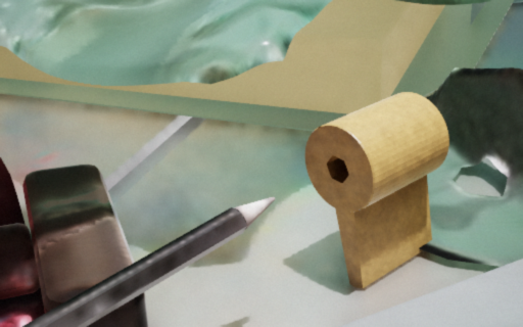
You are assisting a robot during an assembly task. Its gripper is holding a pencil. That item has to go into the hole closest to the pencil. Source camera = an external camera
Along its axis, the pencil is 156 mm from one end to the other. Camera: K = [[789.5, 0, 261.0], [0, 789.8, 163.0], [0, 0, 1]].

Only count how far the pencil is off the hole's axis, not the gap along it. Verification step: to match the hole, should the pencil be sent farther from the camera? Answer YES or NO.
YES
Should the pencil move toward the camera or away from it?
away
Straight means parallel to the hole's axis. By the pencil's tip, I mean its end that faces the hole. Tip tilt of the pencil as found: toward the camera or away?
As found, the tip is tilted 6° toward the camera.
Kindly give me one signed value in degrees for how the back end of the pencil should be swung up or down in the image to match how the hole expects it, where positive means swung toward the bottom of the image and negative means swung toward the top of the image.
-4°
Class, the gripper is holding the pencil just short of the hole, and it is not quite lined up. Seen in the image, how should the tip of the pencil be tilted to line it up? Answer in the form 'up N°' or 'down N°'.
down 4°
